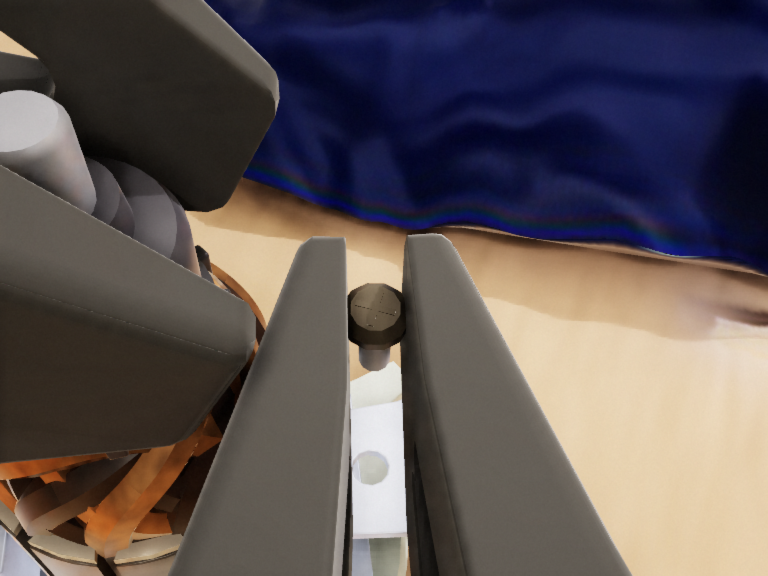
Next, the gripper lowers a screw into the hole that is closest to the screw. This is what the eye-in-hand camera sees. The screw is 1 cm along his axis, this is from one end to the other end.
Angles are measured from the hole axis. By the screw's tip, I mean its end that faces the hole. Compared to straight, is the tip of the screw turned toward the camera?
No
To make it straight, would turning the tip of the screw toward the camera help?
Yes
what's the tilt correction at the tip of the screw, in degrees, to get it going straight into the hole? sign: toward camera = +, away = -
+7°
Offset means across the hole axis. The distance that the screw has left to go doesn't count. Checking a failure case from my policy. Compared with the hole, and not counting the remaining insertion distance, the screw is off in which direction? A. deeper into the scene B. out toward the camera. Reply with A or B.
B
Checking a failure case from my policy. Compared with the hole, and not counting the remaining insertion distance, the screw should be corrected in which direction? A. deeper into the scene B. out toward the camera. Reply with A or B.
A
